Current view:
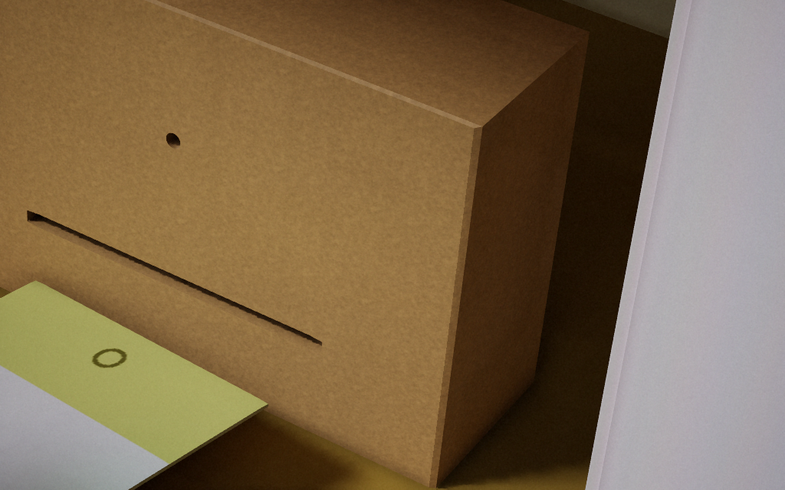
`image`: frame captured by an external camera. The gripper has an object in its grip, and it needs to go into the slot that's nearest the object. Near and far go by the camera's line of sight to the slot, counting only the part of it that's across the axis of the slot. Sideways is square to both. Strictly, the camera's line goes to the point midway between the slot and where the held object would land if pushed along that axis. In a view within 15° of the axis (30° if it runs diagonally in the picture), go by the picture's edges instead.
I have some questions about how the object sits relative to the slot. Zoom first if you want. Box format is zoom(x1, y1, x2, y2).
zoom(0, 0, 490, 490)
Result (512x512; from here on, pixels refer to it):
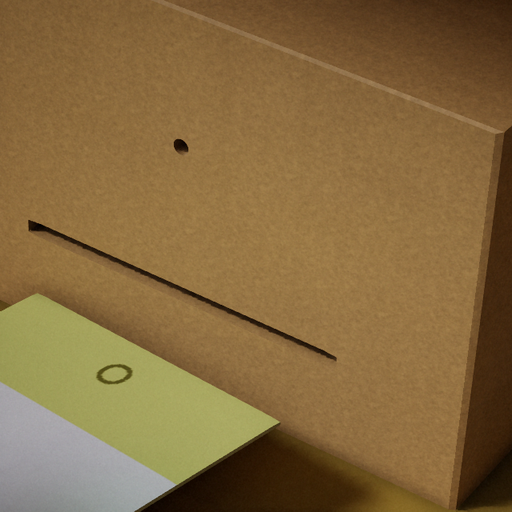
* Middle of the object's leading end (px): (152, 355)
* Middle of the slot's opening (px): (177, 292)
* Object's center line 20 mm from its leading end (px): (74, 400)
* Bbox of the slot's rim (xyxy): [28, 218, 336, 370]
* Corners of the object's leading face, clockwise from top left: (44, 295), (271, 416), (271, 420), (45, 299)
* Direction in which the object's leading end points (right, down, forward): [0.69, -0.42, 0.60]
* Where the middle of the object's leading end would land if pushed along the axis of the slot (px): (182, 330)
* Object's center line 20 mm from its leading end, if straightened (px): (90, 406)
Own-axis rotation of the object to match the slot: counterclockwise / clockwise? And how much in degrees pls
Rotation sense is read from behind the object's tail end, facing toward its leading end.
9 degrees clockwise
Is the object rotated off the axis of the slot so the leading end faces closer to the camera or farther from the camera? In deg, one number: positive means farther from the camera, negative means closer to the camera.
-9
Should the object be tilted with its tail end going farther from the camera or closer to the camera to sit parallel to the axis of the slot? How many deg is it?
9 degrees closer
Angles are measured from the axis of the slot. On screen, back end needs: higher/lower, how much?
Lower, 8°
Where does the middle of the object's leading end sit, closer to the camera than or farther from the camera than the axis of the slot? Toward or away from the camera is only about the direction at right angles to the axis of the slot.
Farther
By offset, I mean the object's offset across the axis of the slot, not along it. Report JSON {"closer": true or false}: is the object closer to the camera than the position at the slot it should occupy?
{"closer": false}
